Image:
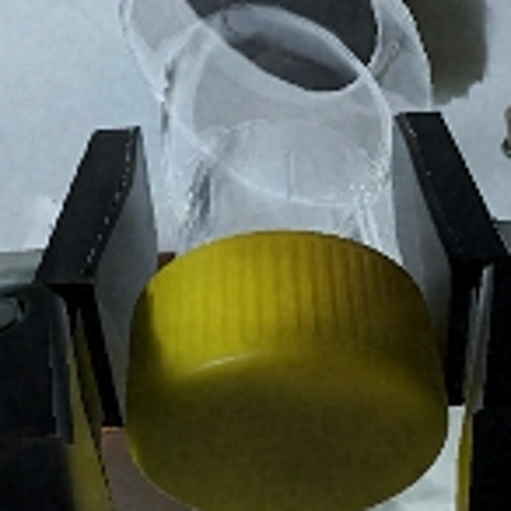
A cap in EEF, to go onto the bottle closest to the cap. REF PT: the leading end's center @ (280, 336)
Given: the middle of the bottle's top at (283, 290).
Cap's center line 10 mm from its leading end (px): (285, 403)
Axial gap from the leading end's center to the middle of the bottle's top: 15 mm
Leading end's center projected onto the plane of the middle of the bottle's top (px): (277, 267)
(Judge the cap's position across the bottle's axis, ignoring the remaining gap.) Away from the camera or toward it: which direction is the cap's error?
Toward the camera.
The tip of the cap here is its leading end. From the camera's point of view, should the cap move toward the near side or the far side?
Toward the far side.
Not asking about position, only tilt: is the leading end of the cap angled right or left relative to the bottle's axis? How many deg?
1 degree left
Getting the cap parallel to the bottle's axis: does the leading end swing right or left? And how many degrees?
1 degree right
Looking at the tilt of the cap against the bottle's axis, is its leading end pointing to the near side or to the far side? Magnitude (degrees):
10 degrees to the near side
